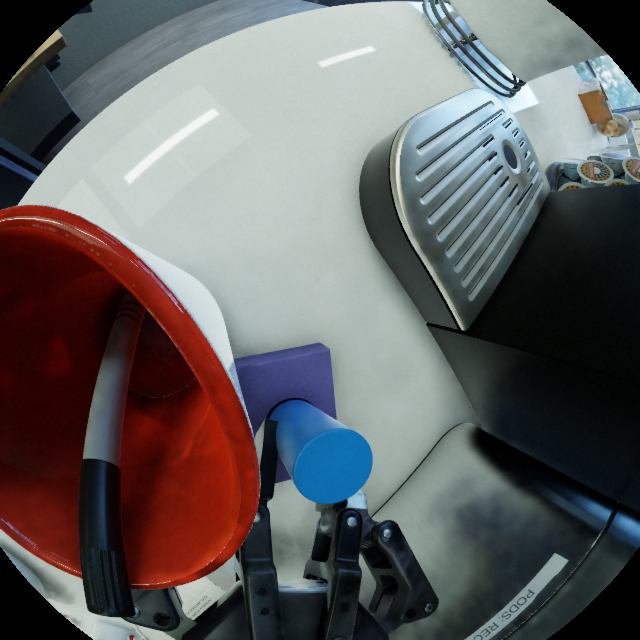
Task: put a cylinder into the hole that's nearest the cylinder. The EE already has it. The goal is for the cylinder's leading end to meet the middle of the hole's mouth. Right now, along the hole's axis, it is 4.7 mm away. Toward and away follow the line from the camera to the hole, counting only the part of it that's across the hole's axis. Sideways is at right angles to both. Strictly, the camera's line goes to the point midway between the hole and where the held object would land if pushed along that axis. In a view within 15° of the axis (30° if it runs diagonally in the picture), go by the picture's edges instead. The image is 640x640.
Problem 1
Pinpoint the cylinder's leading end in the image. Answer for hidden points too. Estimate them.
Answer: [294, 425]
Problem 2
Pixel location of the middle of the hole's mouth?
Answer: [292, 422]
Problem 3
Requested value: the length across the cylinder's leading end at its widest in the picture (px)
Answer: 54 px
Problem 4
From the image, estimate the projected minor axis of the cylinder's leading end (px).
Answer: 50 px
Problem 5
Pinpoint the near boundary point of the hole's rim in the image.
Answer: [281, 400]
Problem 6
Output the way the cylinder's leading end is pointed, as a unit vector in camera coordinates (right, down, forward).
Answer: [-0.31, 0.11, 0.94]
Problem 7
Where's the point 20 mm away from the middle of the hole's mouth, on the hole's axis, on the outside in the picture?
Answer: [302, 441]
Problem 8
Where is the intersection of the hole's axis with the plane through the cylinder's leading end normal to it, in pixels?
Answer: [294, 426]
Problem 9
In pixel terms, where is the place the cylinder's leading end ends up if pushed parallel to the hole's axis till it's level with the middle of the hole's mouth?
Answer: [292, 421]
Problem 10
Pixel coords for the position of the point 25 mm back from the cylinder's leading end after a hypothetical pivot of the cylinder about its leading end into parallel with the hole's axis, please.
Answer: [308, 451]
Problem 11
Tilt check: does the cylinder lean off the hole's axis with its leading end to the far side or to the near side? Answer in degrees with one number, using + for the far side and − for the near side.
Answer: 14
